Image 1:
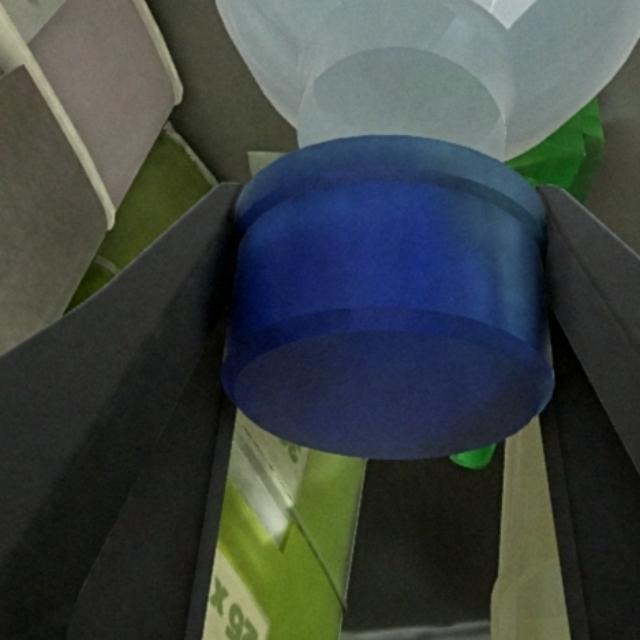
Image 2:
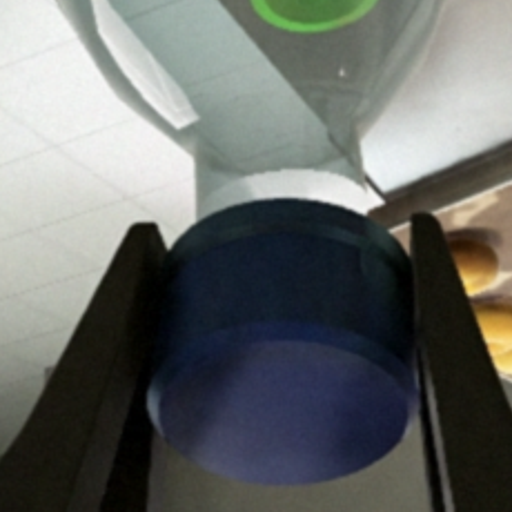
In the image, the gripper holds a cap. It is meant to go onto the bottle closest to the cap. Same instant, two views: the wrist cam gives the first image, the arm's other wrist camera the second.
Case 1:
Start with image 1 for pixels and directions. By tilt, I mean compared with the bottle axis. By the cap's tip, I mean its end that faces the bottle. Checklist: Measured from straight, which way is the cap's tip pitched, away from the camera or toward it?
The tip is pitched 16.9° toward the camera.
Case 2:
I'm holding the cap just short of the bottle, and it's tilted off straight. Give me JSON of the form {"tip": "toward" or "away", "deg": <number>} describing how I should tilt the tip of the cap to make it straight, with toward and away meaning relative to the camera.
{"tip": "away", "deg": 16.9}
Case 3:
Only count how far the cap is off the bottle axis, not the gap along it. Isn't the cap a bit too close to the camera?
No
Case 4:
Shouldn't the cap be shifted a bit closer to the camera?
Yes
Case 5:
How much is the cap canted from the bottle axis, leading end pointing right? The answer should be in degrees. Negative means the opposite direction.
-6.4
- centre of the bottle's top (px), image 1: (400, 138)
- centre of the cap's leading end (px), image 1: (389, 231)
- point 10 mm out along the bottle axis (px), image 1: (392, 187)
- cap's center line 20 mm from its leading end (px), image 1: (386, 402)
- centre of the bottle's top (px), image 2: (283, 213)
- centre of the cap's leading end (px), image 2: (288, 289)
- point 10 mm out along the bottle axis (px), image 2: (288, 275)
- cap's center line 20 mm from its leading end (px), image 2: (284, 418)
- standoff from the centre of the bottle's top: 13.5 mm
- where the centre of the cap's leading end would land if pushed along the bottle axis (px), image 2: (280, 202)
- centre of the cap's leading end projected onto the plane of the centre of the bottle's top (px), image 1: (400, 161)
